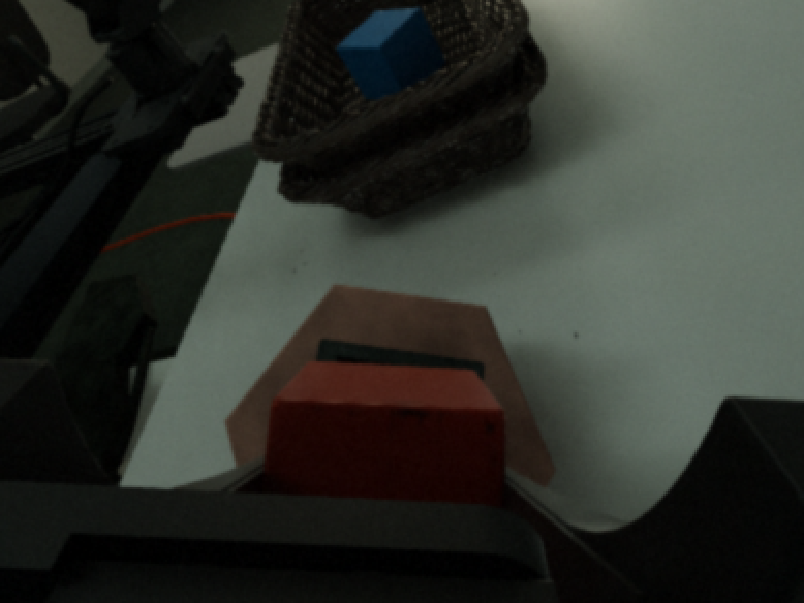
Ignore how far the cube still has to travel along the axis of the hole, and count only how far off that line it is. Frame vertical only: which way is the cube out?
Toward the top
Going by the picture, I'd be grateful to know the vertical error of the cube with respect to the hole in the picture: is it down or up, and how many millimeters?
Up, 2.4 mm
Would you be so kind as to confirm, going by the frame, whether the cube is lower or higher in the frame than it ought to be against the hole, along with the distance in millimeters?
Higher, 2.4 mm
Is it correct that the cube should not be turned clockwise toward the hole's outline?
No
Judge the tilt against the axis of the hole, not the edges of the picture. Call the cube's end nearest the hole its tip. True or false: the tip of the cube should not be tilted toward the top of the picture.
True
